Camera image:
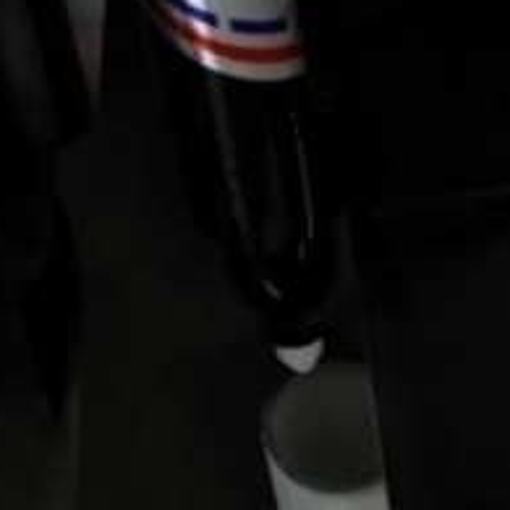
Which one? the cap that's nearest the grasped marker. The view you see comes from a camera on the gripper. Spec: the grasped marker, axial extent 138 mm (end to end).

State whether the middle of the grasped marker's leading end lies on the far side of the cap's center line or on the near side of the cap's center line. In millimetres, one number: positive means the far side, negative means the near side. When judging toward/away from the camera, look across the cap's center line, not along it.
0

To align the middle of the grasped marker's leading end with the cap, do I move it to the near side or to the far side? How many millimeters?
0 mm

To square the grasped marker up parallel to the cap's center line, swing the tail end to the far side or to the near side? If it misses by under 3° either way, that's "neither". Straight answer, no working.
neither

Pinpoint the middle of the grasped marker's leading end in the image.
(303, 366)

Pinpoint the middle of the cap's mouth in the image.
(335, 419)

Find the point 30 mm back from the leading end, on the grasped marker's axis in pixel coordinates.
(249, 96)

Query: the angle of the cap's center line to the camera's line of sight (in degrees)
39°

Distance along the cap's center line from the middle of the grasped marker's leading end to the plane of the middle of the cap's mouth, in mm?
7 mm

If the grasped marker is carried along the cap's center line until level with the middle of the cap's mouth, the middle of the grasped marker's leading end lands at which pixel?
(315, 425)
